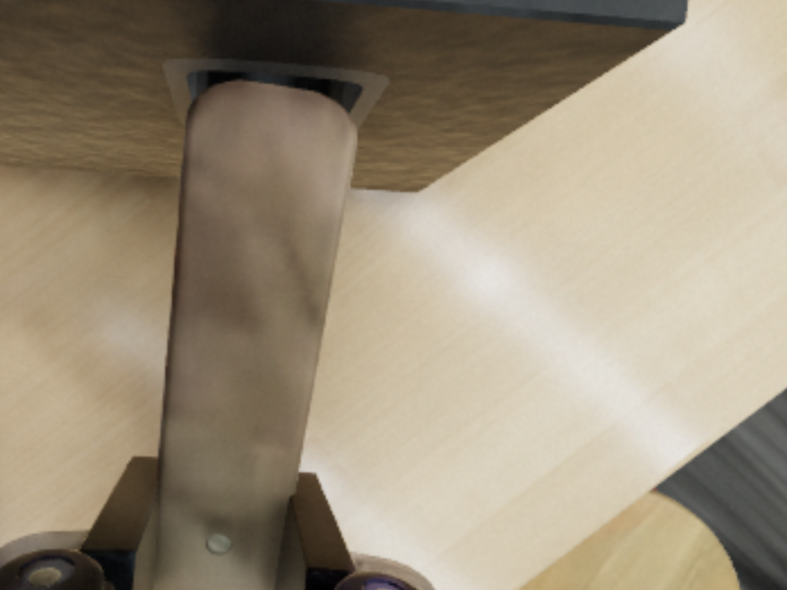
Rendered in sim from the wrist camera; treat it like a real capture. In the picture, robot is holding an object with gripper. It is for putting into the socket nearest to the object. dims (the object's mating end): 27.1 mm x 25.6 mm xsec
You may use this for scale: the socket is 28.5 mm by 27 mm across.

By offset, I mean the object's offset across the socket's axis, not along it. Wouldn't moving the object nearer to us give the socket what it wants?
No

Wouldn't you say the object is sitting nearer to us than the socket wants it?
Yes

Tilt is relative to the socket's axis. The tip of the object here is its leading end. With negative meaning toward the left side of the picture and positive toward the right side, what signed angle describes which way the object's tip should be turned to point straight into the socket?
-4.1°

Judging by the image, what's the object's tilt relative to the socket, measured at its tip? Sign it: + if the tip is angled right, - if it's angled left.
4.1°
